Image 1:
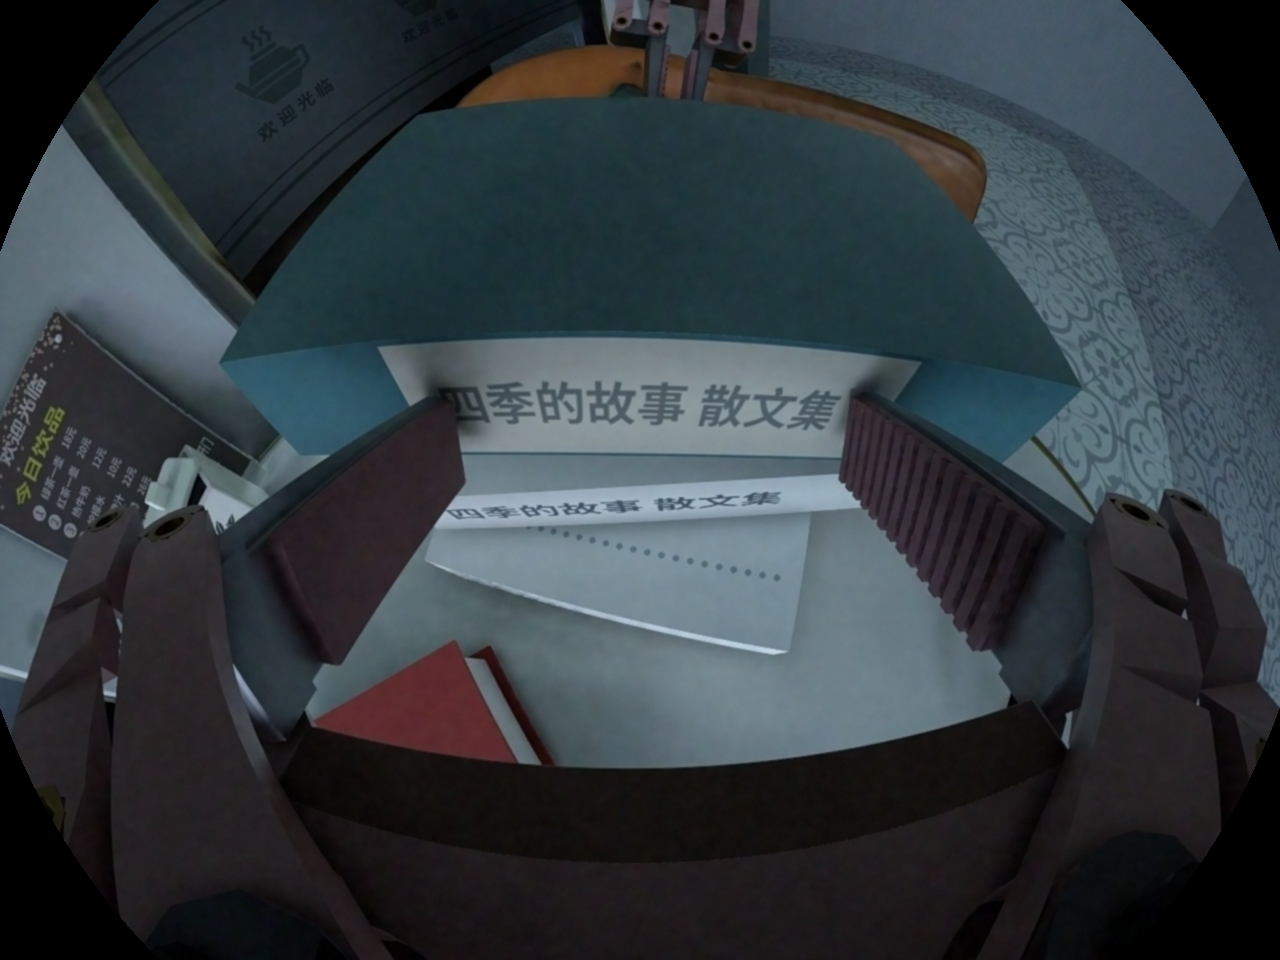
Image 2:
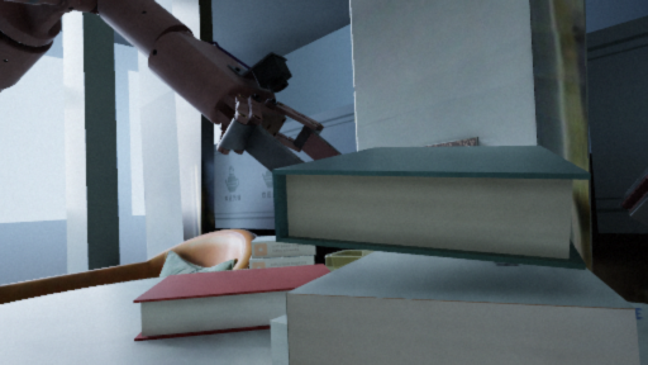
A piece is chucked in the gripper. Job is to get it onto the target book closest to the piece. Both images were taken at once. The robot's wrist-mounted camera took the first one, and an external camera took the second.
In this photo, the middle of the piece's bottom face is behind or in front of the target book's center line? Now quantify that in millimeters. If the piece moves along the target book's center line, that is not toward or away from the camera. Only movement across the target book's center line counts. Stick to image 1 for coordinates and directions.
in front, 11.6 mm
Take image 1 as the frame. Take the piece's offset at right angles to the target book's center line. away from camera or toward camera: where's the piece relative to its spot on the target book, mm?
toward camera, 11.6 mm
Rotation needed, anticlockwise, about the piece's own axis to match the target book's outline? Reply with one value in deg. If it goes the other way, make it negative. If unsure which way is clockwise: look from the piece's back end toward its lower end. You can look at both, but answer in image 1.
0
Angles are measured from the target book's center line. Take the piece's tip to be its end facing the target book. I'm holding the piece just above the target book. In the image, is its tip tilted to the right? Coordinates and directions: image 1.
No
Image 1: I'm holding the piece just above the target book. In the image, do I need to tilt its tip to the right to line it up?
Yes
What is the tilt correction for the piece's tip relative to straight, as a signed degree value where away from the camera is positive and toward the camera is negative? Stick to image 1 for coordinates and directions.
+5°
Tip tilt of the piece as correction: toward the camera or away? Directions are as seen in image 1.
As correction, the tip should be tilted 5° away from the camera.
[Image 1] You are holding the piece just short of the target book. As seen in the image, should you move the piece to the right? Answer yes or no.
Yes
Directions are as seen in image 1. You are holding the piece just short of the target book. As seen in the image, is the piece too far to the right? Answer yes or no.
No
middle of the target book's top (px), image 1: (672, 314)
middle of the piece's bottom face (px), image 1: (662, 269)
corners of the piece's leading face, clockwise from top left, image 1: (435, 189), (864, 207), (999, 465), (300, 455)
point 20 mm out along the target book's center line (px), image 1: (669, 281)
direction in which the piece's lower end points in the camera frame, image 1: [-0.04, 0.47, 0.88]
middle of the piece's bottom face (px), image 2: (436, 211)
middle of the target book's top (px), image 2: (456, 261)
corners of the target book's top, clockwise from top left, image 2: (284, 293), (390, 244), (556, 242), (636, 308)
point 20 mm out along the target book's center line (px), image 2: (454, 233)
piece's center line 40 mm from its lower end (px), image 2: (437, 157)
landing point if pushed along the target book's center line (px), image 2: (440, 260)
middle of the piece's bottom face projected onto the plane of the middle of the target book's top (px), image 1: (670, 335)
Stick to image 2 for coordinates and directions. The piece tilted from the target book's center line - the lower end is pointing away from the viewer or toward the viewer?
away
